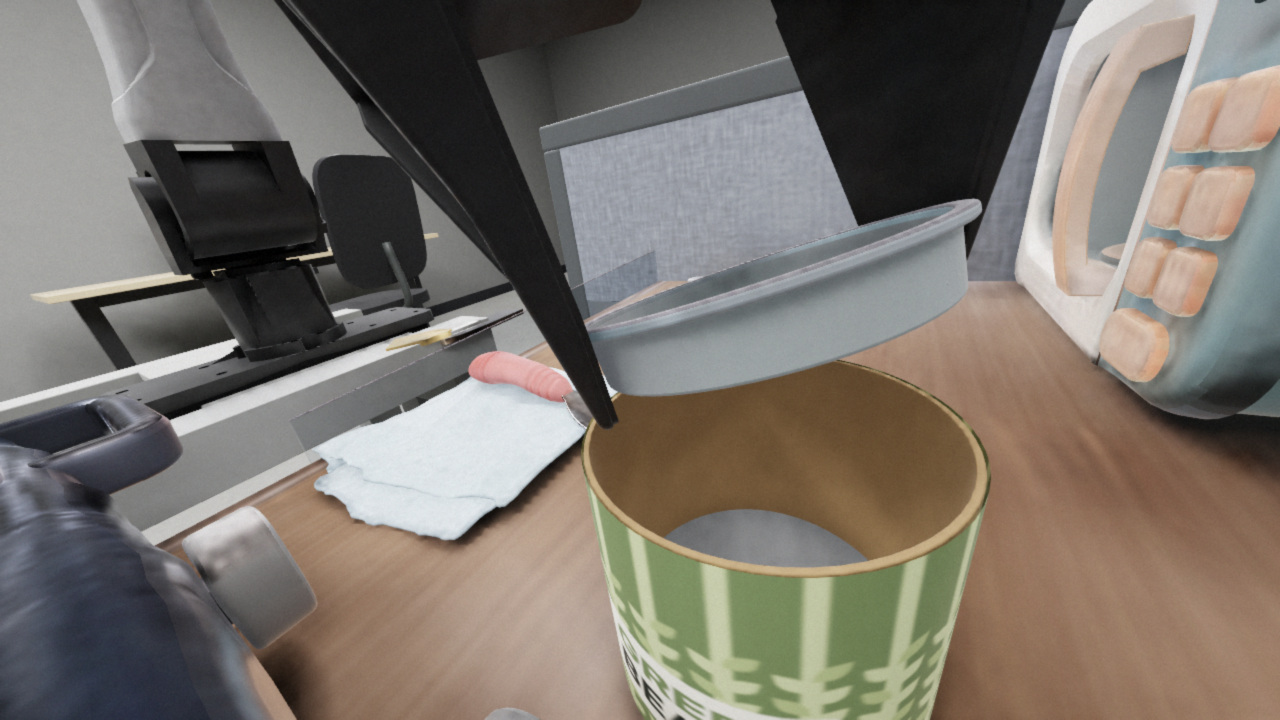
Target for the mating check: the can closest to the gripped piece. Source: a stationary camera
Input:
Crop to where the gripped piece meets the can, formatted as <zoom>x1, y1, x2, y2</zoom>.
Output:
<zoom>410, 80, 1050, 720</zoom>
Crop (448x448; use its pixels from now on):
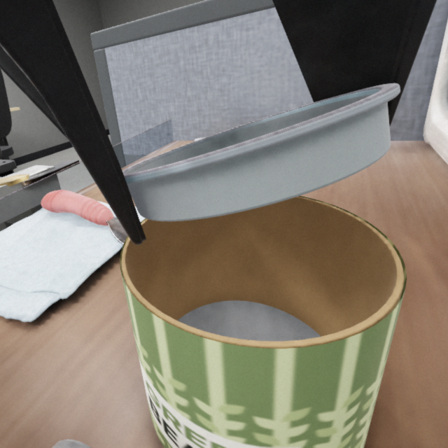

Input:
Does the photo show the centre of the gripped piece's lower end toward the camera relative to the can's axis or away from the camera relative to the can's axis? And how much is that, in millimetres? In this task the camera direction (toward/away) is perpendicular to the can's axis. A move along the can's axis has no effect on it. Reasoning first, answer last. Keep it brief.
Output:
Bottom at [246, 174], can at [243, 238]
Gap along the axis ≈ 14.4 mm
Pushed straight in, it lands at [247, 223]
Its miss has a component of 15.2 px away from the camera
Scale that way ≈ 1.91 px/mm
Offset = 15.2 / 1.91 = 8.0 mm
=> away, 8.0 mm

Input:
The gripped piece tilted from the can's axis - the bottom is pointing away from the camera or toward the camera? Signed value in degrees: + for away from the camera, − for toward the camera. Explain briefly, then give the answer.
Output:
If it were straight, the gripped piece would be seen about 71° from end-on
It's seen about 79° from end-on
Its upper end leans 79 - 71 = 8° away from the camera, so its bottom points toward the camera
=> -8

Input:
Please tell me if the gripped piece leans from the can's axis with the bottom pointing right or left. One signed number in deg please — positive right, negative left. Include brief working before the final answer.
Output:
Bottom at [246, 174]
10 mm back along its center line: [235, 136]
If it were straight, that would be at [245, 135]
The difference has a component of 10.3 px left
At about 4.2 px/mm, that's 10.3 / 4.2 = 2.5 mm
Its upper end leans asin(2.5 / 10) = 14° that way, so its bottom points right
=> +14
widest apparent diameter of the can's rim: 270 px
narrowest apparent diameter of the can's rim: 145 px
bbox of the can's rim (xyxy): [125, 192, 394, 339]
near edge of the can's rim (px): [244, 339]
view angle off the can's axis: 58 deg
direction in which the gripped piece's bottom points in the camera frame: [0.33, 0.93, 0.18]
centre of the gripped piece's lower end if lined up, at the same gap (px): [242, 185]
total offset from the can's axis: 8.0 mm
